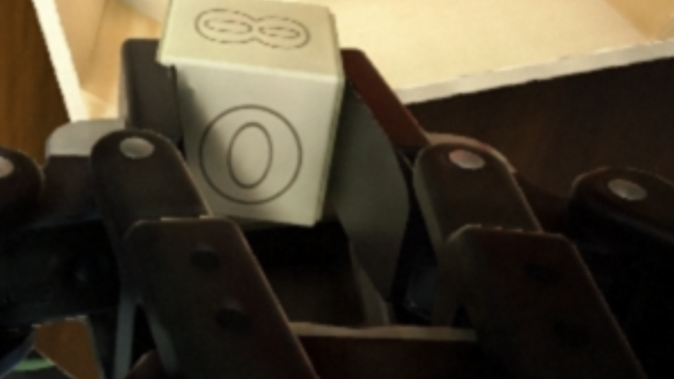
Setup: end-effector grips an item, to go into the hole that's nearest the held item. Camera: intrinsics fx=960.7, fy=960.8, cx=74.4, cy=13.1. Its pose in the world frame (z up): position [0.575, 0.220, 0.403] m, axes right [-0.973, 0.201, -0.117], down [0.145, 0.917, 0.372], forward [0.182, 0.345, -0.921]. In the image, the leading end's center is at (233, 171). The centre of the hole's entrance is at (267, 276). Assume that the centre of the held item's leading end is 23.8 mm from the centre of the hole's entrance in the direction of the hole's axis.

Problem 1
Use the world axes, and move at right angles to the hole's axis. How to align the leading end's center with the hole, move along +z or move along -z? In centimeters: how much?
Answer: 0.0 cm
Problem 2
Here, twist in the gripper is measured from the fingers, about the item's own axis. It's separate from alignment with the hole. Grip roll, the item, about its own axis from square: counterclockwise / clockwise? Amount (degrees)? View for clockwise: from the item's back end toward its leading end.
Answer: Clockwise, 9.7 deg
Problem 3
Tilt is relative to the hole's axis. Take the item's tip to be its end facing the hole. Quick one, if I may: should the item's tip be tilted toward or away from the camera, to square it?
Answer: Toward
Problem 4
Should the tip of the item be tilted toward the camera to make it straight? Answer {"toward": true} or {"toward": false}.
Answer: {"toward": true}
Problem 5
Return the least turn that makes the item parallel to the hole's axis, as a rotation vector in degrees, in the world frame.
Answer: [3, 0, 15]
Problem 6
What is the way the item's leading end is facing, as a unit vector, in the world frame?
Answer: [0.26, 0.96, -0.06]
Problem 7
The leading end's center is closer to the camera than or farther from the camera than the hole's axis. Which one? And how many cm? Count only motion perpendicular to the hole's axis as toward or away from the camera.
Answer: Farther, 0.1 cm
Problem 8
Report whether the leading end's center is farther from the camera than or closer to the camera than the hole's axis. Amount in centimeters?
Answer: Farther, 0.1 cm
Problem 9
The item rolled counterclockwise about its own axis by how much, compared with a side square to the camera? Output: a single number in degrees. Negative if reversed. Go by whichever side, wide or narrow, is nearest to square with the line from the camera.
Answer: +3.8
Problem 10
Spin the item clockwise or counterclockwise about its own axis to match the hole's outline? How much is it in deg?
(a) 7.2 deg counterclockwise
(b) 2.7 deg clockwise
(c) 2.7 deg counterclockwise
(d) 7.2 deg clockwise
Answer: c
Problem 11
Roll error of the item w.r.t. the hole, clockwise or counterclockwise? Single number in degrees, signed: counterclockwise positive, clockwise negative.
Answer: -2.7
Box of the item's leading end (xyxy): [143, 121, 321, 231]
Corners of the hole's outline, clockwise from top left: (181, 236), (345, 220), (370, 324), (178, 339)
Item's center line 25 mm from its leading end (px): (250, 52)
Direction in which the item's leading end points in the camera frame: [-0.05, 0.90, 0.43]
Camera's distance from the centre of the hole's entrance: 19.6 cm
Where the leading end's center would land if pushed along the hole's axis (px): (250, 276)
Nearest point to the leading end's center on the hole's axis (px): (250, 170)
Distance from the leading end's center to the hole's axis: 0.3 cm
